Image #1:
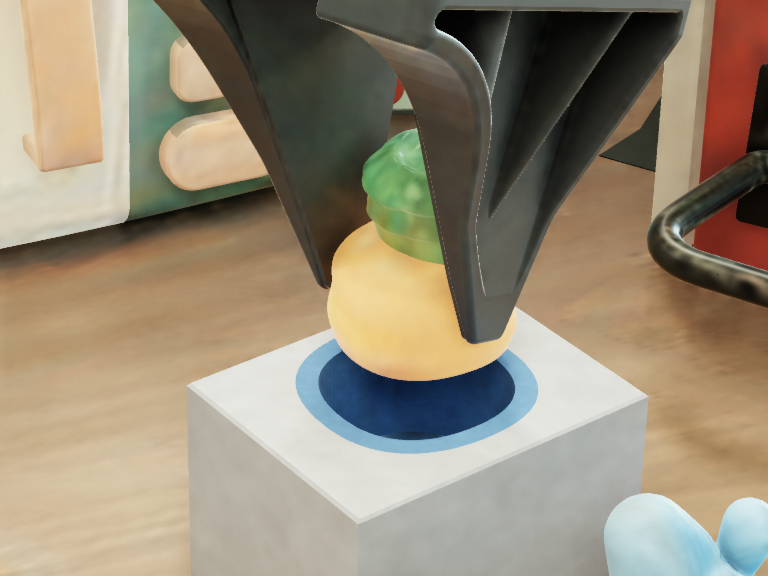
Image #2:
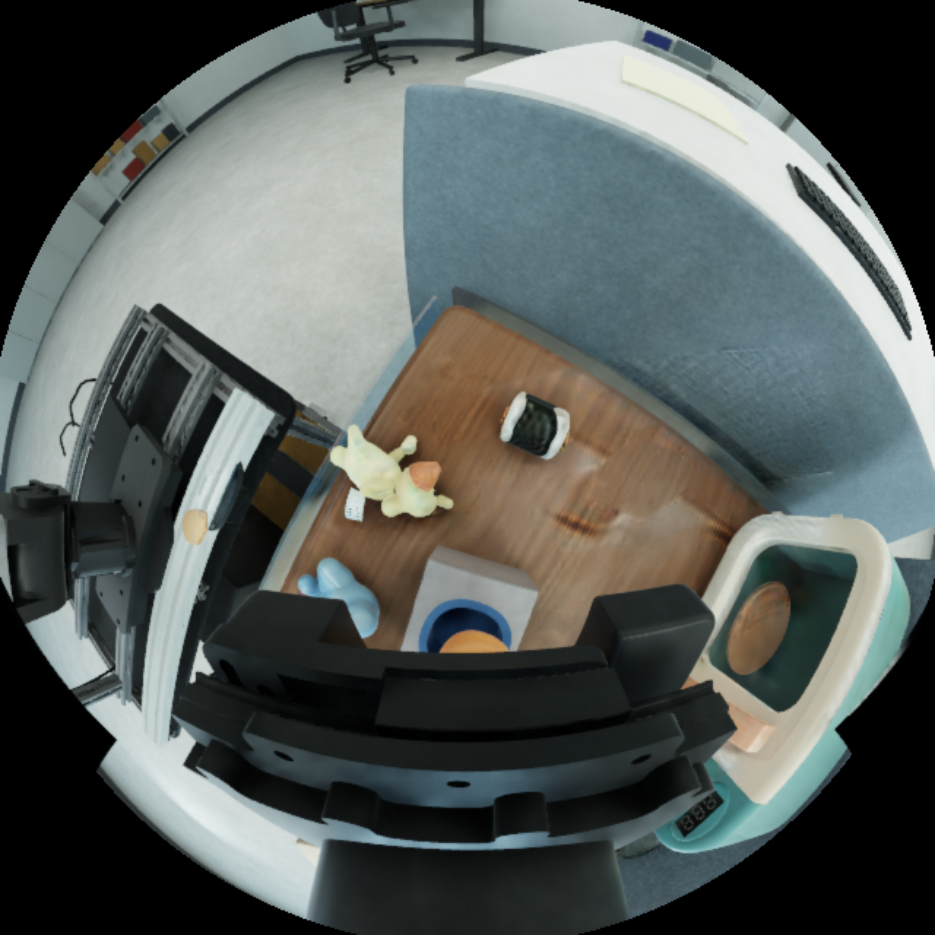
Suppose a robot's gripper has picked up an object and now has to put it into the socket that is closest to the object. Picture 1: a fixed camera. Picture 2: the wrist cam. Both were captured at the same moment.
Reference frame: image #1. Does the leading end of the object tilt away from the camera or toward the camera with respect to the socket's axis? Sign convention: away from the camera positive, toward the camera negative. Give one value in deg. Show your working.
If it were straight, the object would be seen about 57° from end-on
It's seen about 58° from end-on
Its rear end leans 58 - 57 = 1° away from the camera, so its leading end points toward the camera
=> -1

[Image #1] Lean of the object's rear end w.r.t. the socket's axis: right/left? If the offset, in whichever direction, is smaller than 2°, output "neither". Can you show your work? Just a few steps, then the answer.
Leading end at [419, 335]
30 mm back along its center line: [427, 208]
If it were straight, that would be at [423, 209]
The difference has a component of 3.5 px right
At about 4.96 px/mm, that's 3.5 / 4.96 = 0.7 mm
Its rear end leans asin(0.7 / 30) = 1° that way, so its leading end points left
=> neither

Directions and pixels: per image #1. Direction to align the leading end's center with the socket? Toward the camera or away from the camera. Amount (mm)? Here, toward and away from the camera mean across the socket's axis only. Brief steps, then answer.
Image #1: leading end at [419, 335], socket at [416, 384]
Image #2: leading end at [473, 661], socket at [464, 642]
Let g be the gap along the axis, d the offset away from image #1's camera, and s the offset to the right in image #1
s ≈ 0.5 mm
In image #1 it looks 10.1 mm out along the axis: 0.83 g + 0.55 d = 10.1
In image #2 it looks 5.2 mm across the axis (right is positive): 0.6 d - 0.8 s = 5.2
Solving: g = 6.0 mm, d = 9.3 mm
=> toward, 9.3 mm
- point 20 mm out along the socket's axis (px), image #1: [418, 301]
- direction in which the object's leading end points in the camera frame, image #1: [-0.04, 0.86, 0.51]
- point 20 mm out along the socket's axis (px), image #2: [463, 660]
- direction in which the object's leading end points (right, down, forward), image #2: [0.03, 0.07, 1.00]
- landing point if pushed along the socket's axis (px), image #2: [473, 655]
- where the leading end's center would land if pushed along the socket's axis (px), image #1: [418, 359]
